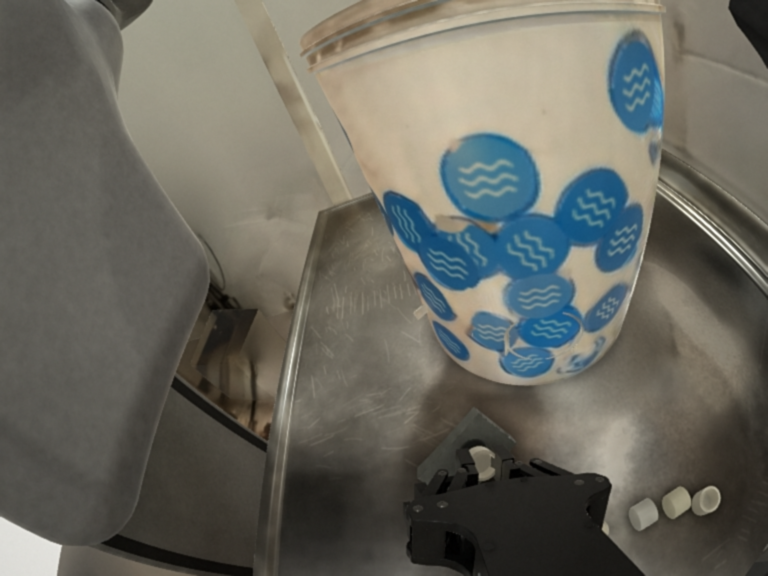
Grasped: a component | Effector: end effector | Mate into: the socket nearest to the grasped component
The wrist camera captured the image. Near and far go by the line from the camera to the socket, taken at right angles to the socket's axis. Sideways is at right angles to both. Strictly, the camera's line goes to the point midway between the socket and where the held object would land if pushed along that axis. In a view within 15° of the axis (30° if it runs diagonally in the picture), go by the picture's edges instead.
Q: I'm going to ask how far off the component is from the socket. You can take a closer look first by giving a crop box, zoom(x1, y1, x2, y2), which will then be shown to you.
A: zoom(420, 400, 520, 500)
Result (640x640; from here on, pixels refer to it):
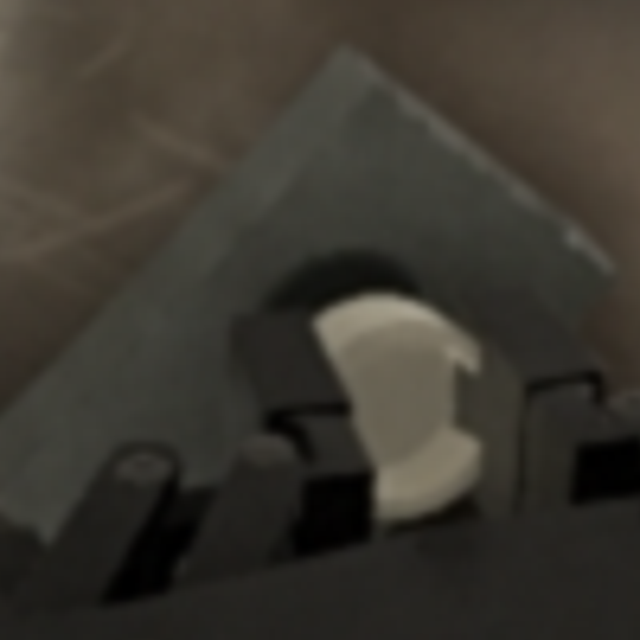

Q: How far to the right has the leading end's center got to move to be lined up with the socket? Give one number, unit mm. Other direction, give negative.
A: 0

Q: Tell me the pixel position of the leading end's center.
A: (369, 388)

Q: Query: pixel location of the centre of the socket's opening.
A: (344, 336)

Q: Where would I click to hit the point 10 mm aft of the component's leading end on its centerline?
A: (393, 410)

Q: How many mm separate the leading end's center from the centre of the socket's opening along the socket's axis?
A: 15 mm

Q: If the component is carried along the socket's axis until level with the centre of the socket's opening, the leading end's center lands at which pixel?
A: (345, 334)

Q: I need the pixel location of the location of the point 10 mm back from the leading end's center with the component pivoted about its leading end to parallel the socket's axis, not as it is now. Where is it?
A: (387, 429)
